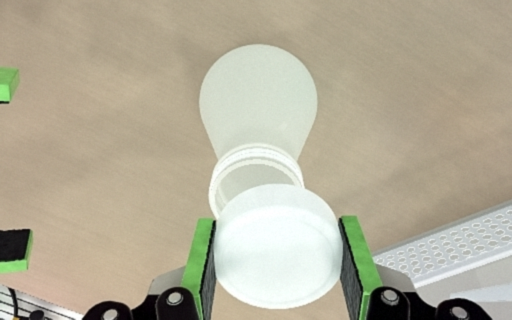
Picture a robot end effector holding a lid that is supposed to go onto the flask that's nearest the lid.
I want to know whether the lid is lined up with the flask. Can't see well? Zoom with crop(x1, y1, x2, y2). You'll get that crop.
crop(150, 70, 400, 320)
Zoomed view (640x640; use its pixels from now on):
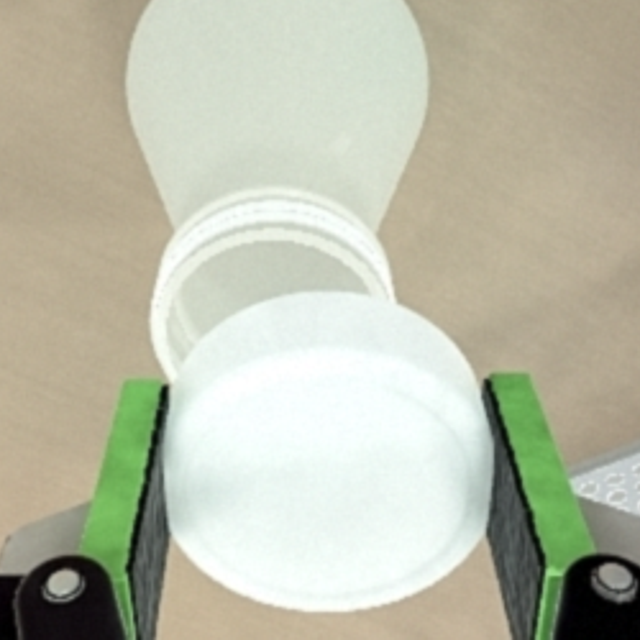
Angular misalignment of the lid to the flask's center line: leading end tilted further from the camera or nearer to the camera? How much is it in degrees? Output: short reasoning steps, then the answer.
Leading end at (323, 421)
10 mm back along its center line: (325, 459)
If it were straight, that would be at (326, 458)
The difference has a component of 1.5 px further from the camera
At about 4.82 px/mm, that's 1.5 / 4.82 = 0.3 mm
Its rear end leans asin(0.3 / 10) = 2° that way, so its leading end points nearer to the camera
Answer: nearer, 2 degrees
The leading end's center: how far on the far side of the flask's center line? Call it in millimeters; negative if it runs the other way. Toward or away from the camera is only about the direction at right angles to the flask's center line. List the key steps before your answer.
Leading end at (323, 421), flask at (275, 337)
Gap along the axis ≈ 18.6 mm
Pushed straight on, it lands at (320, 361)
Its miss has a component of 25.0 px further from the camera
Scale that way ≈ 4.43 px/mm
Offset = 25.0 / 4.43 = 5.6 mm
Answer: 5.6
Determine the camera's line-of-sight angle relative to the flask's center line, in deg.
32 degrees
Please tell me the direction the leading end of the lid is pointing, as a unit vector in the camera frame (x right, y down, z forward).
[0.02, -0.46, 0.89]
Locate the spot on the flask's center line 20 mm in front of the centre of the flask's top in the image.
(274, 400)
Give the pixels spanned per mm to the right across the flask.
5.3
